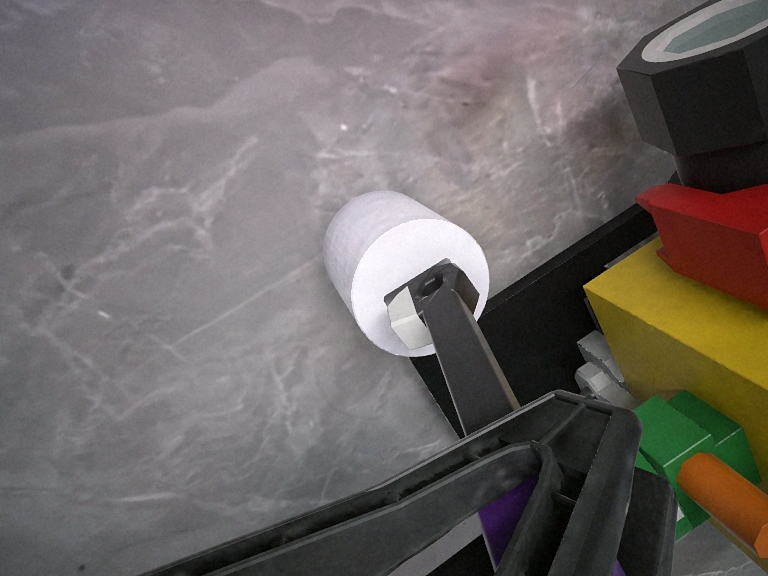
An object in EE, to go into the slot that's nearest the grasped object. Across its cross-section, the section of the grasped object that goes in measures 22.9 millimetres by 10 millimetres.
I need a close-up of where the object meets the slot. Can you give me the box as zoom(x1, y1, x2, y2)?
zoom(240, 110, 580, 450)
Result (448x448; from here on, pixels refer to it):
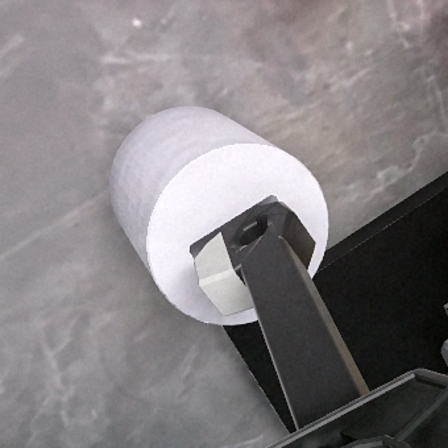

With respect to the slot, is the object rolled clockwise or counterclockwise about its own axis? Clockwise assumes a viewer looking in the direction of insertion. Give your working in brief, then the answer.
Across its leading end, its midline runs from (219, 255) to (276, 217)
Matched to the slot, that would run from (217, 252) to (278, 220)
So it's rolled about 7° counterclockwise
Final answer: Counterclockwise

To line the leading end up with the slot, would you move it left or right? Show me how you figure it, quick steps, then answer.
Leading end at (247, 236), slot at (241, 238)
Gap along the axis ≈ 16.8 mm
Pushed straight in, it lands at (223, 213)
Its miss has a component of 17.9 px left
Scale that way ≈ 4.19 px/mm
Offset = 17.9 / 4.19 = 4.3 mm
Final answer: Right

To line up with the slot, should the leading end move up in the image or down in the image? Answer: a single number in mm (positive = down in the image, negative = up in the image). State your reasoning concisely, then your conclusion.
Leading end at (247, 236), slot at (241, 238)
Gap along the axis ≈ 16.8 mm
Pushed straight in, it lands at (223, 213)
Its miss has a component of 26.7 px up in the image
Scale that way ≈ 4.16 px/mm
Offset = 26.7 / 4.16 = 6.4 mm
Final answer: 6.4

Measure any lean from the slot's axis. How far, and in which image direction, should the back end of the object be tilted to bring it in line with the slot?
9° to the right

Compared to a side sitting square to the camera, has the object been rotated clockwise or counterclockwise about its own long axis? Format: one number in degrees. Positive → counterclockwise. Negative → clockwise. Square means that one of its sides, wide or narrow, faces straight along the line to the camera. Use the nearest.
13

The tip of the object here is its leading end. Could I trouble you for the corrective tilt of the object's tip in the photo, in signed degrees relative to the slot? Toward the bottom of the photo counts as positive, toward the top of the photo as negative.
+5°

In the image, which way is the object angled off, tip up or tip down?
Tip up

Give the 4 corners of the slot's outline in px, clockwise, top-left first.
(186, 247), (274, 192), (293, 229), (208, 283)

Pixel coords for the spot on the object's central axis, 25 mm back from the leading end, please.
(271, 293)

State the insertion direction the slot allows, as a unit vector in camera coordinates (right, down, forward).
[-0.26, -0.31, 0.91]

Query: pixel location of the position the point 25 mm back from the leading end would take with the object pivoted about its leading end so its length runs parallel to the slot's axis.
(293, 280)
